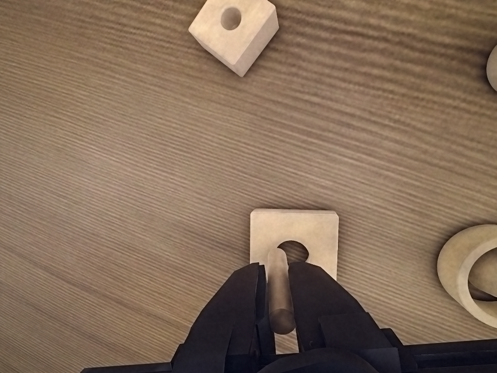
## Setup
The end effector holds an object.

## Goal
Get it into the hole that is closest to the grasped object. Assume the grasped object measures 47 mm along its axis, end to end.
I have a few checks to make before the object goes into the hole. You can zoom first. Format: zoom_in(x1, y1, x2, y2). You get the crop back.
zoom_in(240, 210, 340, 310)
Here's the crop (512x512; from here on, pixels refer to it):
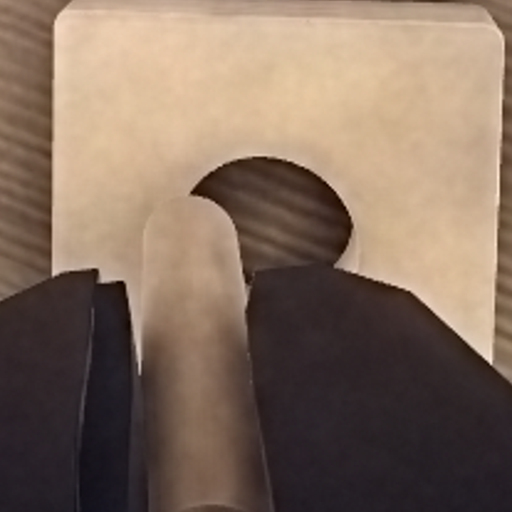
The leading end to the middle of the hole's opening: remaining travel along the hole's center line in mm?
4.1 mm
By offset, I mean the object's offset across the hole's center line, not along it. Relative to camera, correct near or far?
Far
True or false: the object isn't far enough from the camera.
True
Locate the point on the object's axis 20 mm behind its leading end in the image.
[197, 344]
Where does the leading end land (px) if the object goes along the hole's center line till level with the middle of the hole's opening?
[193, 220]
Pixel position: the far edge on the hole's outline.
[249, 330]
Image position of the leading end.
[189, 236]
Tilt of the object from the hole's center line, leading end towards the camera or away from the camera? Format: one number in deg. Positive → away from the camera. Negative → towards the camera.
-1
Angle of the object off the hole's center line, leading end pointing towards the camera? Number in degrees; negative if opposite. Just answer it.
1
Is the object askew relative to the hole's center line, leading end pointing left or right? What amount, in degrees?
8° left
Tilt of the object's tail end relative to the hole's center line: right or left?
right
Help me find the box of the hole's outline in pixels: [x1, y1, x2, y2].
[175, 158, 357, 332]
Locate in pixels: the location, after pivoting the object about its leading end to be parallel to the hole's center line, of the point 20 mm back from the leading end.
[164, 332]
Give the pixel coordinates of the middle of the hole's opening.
[265, 246]
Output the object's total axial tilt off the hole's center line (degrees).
8
